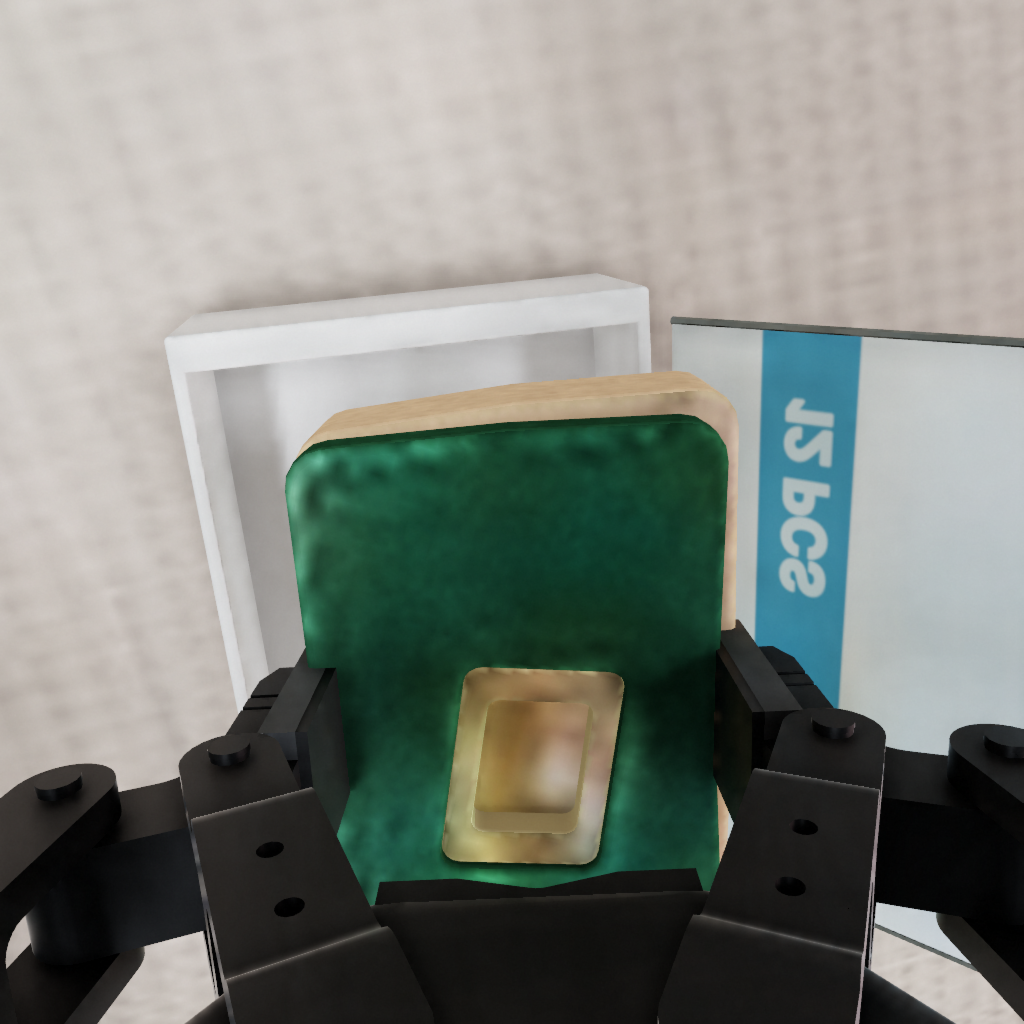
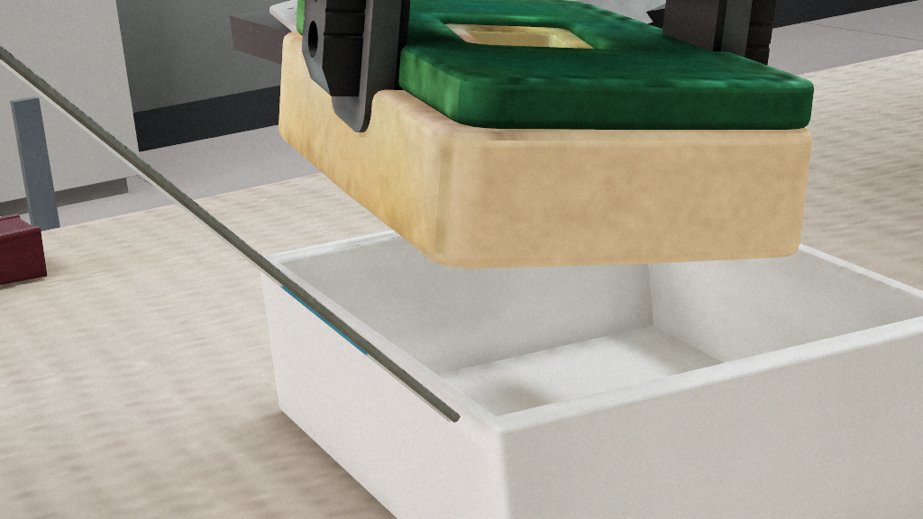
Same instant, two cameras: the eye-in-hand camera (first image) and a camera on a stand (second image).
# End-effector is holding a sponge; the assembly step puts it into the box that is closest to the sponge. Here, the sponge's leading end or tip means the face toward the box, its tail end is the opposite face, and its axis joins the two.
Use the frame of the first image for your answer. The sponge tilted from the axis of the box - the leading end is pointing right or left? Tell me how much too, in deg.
right, 9°
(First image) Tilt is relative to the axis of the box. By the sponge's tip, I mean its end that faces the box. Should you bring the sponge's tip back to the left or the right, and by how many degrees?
The left, 9°
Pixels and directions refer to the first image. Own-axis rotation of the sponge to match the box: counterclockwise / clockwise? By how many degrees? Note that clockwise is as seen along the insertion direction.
counterclockwise, 1°
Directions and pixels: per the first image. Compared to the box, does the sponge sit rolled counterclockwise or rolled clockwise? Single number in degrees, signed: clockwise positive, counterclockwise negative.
1
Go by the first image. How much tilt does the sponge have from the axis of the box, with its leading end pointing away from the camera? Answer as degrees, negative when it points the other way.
5
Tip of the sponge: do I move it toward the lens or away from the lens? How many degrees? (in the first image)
Toward the lens, 5°
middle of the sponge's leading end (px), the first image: [521, 677]
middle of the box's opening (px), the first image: [453, 641]
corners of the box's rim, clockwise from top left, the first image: [186, 371], [644, 326], [653, 844], [288, 912]
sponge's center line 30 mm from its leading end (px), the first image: [525, 766]
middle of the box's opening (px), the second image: [578, 280]
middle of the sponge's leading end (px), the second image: [517, 191]
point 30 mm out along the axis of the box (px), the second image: [563, 128]
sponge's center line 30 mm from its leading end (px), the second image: [530, 32]
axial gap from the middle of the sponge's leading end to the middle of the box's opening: 20 mm
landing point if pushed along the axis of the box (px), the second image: [528, 291]
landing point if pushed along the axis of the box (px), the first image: [503, 631]
